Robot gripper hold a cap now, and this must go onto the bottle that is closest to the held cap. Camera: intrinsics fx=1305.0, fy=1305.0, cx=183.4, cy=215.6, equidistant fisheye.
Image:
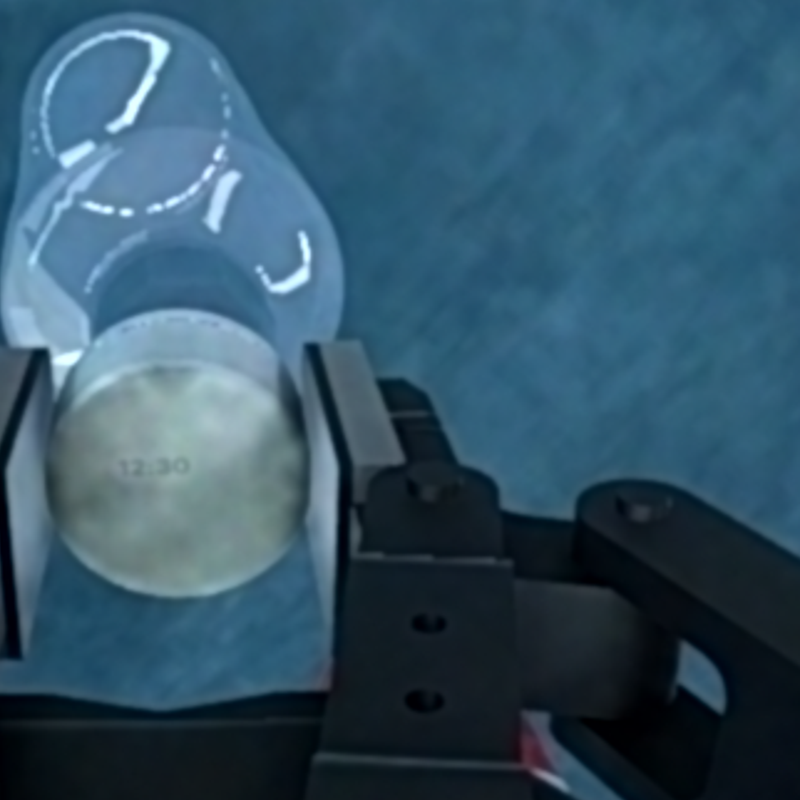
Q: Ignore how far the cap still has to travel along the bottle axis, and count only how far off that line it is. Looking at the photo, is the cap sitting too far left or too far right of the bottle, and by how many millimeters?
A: Too far left, 2.6 mm
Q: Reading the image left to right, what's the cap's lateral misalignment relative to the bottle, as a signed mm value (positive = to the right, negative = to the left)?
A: -2.6 mm
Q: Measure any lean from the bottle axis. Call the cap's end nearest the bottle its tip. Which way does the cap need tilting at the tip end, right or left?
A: Left
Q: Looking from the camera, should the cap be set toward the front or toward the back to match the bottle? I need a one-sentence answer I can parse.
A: It should be set toward the front.
